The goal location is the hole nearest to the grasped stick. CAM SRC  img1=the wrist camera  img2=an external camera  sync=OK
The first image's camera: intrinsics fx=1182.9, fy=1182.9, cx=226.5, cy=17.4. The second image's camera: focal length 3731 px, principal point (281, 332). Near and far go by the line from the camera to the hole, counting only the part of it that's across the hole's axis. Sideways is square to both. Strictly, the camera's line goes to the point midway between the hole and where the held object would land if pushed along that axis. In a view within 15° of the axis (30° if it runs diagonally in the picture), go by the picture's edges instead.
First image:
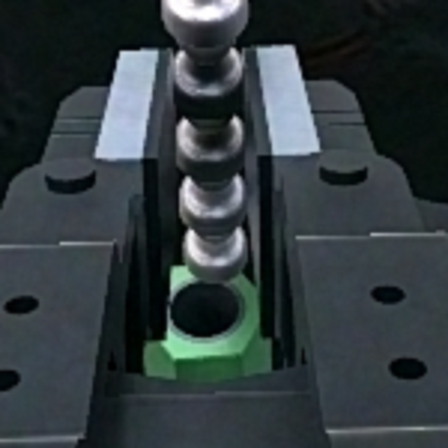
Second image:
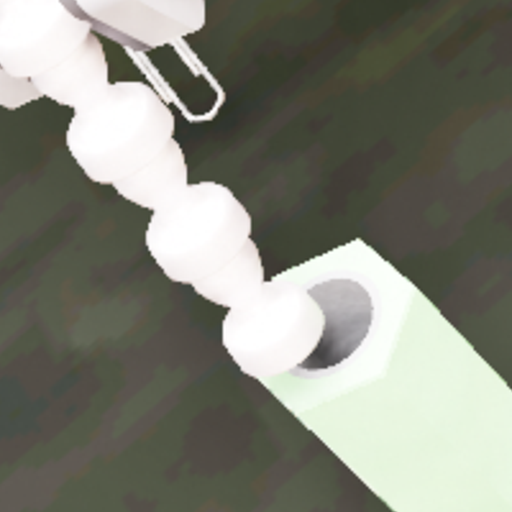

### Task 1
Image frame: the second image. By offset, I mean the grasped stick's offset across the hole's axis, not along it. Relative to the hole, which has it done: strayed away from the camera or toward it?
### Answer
toward
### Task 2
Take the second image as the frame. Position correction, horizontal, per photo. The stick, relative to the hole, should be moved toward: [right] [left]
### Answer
Right
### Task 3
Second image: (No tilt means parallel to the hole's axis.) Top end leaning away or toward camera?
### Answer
away
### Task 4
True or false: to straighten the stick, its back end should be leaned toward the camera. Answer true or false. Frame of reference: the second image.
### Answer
true
